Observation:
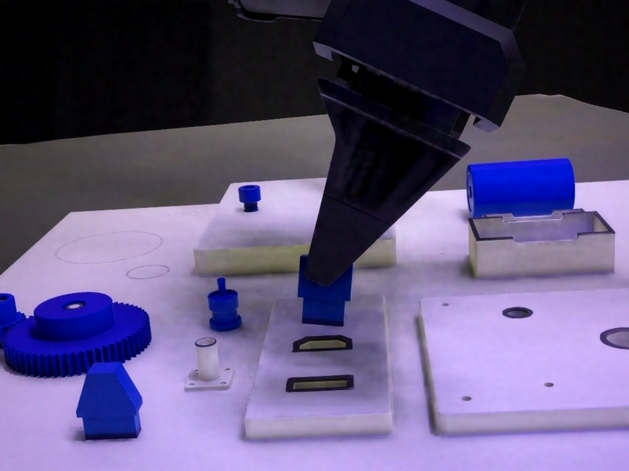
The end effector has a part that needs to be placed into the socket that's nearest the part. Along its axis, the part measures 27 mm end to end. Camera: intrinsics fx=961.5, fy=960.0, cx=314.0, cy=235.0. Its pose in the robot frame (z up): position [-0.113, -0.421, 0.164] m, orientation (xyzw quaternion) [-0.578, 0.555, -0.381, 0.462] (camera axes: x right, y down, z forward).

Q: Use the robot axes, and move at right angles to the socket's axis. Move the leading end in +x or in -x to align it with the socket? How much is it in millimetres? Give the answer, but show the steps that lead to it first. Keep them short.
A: Move right ≈ -0.7 mm, along [0.11, -0.99, 0.00]
Move away from the camera ≈ 0.0 mm, along [0.99, 0.11, 0.00]
x: -0.7 × 0.11 + 0.0 × 0.99 = -0.1 mm
Answer: 0.1 mm -x

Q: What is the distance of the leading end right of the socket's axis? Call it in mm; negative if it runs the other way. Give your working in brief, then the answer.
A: Leading end at [323, 323], socket at [322, 343]
Gap along the axis ≈ 8.3 mm
Pushed straight in, it lands at [324, 343]
Its miss has a component of 1.8 px right
Scale that way ≈ 2.51 px/mm
Offset = 1.8 / 2.51 = 0.7 mm
Answer: 0.7

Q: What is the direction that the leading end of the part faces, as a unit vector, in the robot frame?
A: [-0.25, 0.11, -0.96]

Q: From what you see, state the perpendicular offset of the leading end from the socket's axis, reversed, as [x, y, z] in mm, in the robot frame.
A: [-0.1, 0.7, 0.0]

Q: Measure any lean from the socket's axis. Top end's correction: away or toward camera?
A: toward

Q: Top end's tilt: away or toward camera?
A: away
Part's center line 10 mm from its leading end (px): [324, 298]
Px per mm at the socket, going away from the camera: 1.0
